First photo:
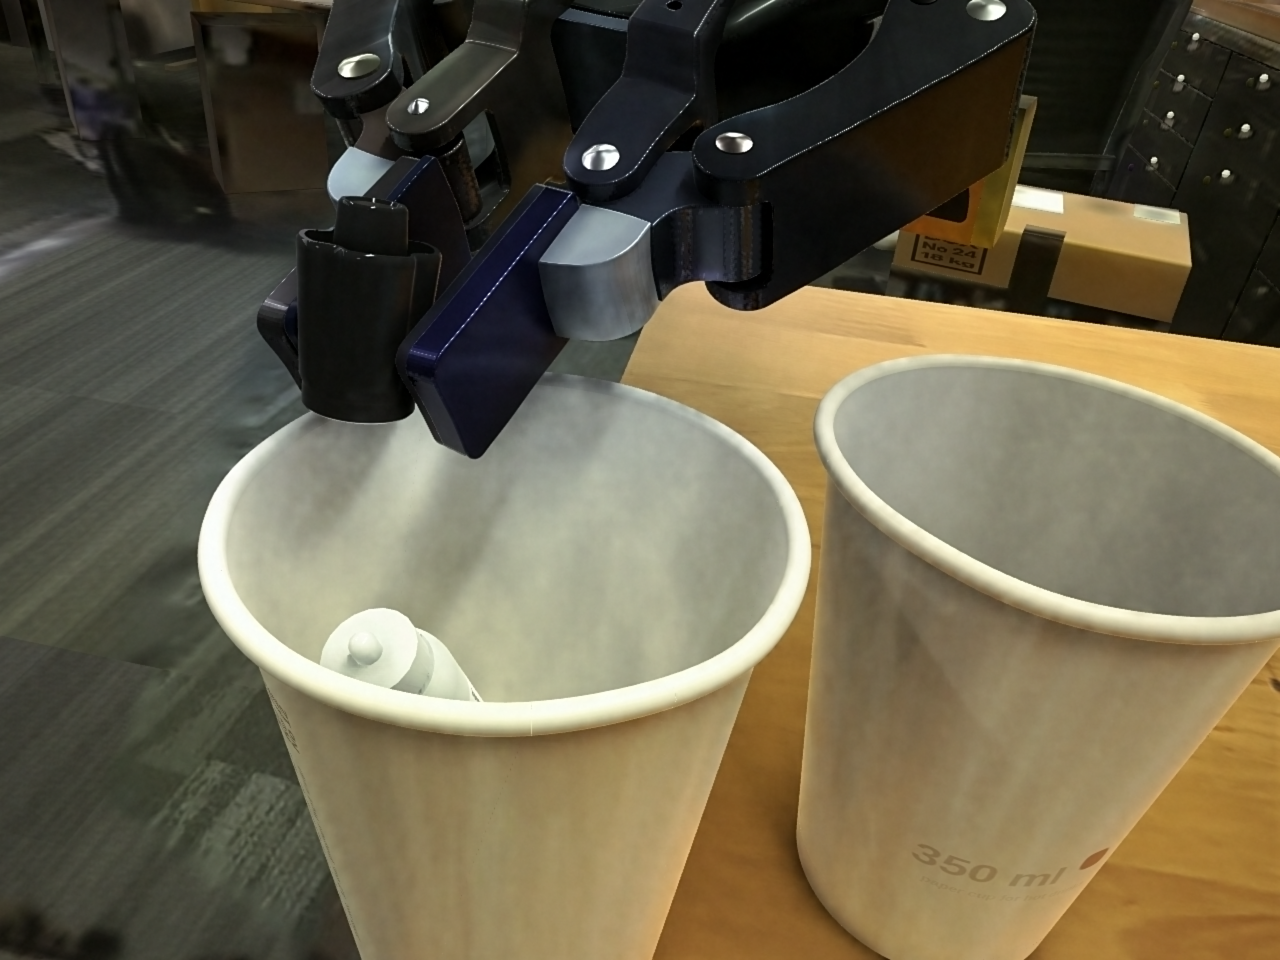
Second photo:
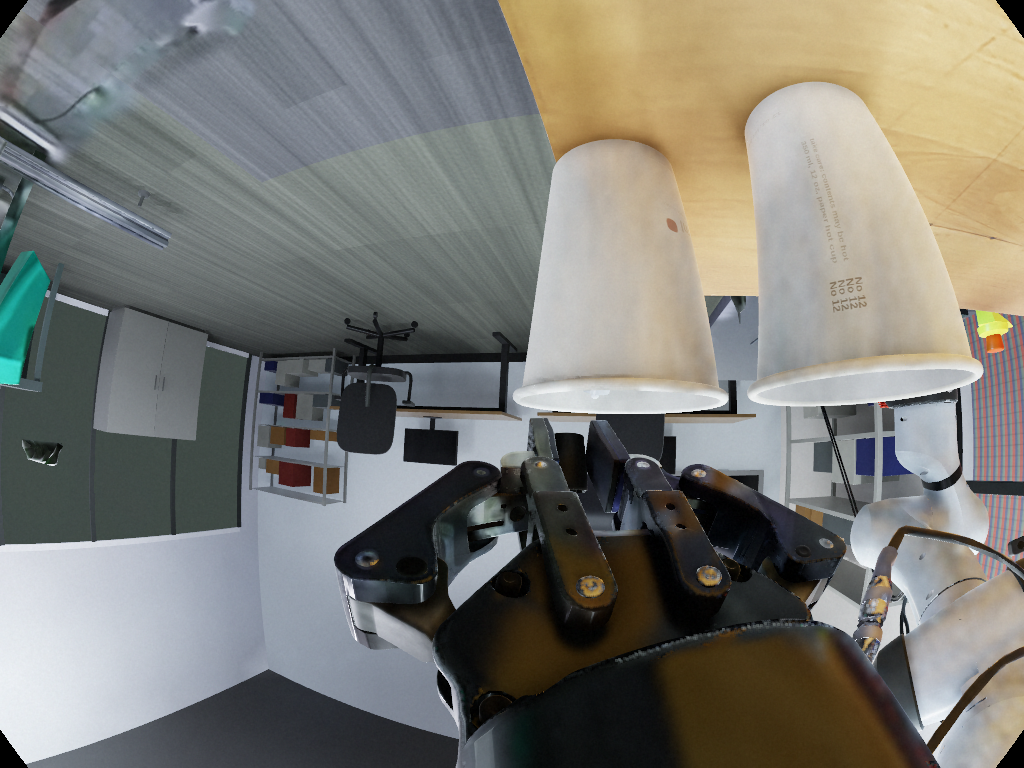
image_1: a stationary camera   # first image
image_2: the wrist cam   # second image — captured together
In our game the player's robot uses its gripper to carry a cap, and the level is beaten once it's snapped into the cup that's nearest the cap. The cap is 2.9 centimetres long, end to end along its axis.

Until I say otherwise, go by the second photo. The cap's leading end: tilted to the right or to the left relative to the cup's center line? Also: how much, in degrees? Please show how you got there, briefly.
Leading end at (565, 436)
10 mm back along its center line: (565, 459)
If it were straight, that would be at (564, 460)
The difference has a component of 1.2 px to the right
At about 2.38 px/mm, that's 1.2 / 2.38 = 0.5 mm
Its tail end leans asin(0.5 / 10) = 3° that way, so its leading end points to the left
=> 3° left

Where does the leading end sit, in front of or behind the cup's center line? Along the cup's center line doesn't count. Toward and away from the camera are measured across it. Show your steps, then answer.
The second photo: leading end at (565, 436), cup at (620, 404)
The first photo: leading end at (358, 405), cup at (519, 498)
Let g be the gap along the axis, d the offset away from the second photo's camera, and s the offset to the right in the second photo
s ≈ -22.8 mm
In the second photo it looks 13.6 mm out along the axis: 0.99 g + 0.11 d + 0.01 s = 13.6
In the first photo it looks 12.9 mm out along the axis: 0.83 g - 0.52 d - 0.19 s = 12.9
Solving: g = 13.4 mm, d = 4.9 mm
=> Behind

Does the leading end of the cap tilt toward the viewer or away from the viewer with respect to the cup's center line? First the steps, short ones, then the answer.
If it were straight, the cap would be seen about 88° from end-on
It's seen about 77° from end-on
Its tail end leans 88 - 77 = 11° toward the viewer, so its leading end points away from the viewer
=> Away
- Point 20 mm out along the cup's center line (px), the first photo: (521, 378)
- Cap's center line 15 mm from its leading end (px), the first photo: (366, 303)
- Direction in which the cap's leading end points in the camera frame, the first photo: [-0.18, 0.91, 0.36]
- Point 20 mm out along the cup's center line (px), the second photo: (619, 453)
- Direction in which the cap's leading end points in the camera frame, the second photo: [0.03, -0.94, 0.35]
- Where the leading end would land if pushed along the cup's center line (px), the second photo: (566, 404)
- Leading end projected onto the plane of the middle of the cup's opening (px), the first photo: (365, 484)
